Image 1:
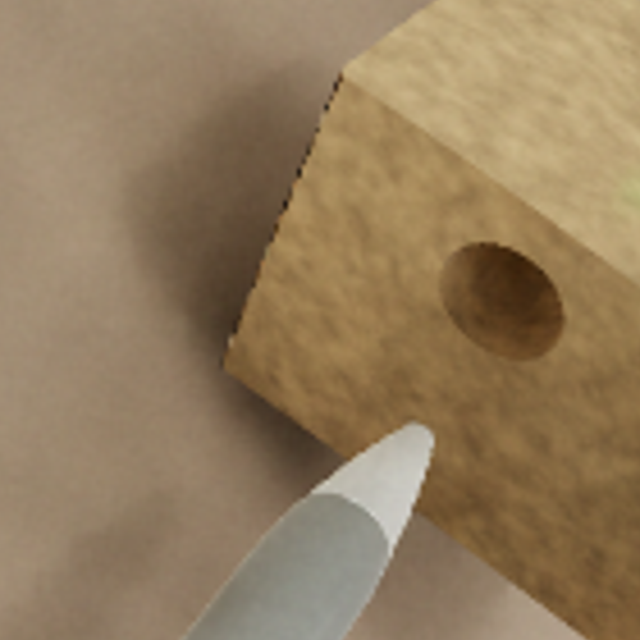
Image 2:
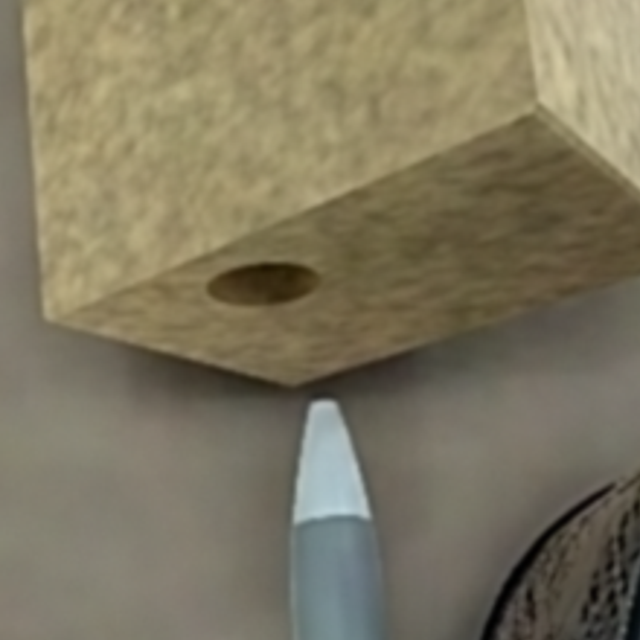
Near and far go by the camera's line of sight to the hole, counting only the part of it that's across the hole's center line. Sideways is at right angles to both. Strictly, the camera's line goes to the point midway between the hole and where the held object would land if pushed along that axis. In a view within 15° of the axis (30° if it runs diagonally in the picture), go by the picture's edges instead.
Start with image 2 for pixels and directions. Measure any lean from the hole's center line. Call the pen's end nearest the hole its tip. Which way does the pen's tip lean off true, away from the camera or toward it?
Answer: Away

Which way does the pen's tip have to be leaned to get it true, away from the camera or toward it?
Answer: Toward

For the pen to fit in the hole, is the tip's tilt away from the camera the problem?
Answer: Yes

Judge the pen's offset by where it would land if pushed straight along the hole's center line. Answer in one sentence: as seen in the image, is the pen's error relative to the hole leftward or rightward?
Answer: Its error is rightward.

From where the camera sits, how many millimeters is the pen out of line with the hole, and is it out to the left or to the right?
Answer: 5.9 mm, to the right

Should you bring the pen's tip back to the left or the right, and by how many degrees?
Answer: The left, 2.3°

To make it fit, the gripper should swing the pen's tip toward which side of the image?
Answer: Left

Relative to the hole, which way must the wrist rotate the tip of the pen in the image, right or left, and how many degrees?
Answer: Left, 2.3 degrees

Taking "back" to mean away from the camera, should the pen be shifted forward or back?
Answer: forward
